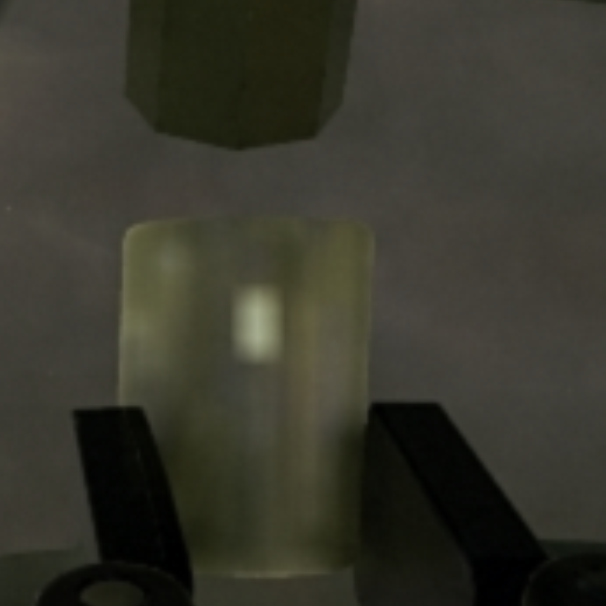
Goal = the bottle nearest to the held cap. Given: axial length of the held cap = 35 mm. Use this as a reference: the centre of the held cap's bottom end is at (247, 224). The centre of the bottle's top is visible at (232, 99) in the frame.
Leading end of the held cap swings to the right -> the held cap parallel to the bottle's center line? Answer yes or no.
Yes
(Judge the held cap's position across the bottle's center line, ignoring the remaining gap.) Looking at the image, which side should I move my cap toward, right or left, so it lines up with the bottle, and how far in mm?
Left, 2.7 mm
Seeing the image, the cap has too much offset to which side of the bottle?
The right
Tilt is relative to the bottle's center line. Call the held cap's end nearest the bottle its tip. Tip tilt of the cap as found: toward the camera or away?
As found, the tip is tilted 34° away from the camera.
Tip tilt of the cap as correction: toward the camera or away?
As correction, the tip should be tilted 34° toward the camera.
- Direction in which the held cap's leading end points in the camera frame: [0.01, -1.00, -0.05]
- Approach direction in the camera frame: [0.00, -0.79, -0.61]
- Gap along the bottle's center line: 13.6 mm
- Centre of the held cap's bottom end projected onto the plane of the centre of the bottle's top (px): (261, 101)
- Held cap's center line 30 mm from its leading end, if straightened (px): (221, 457)
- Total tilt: 35°
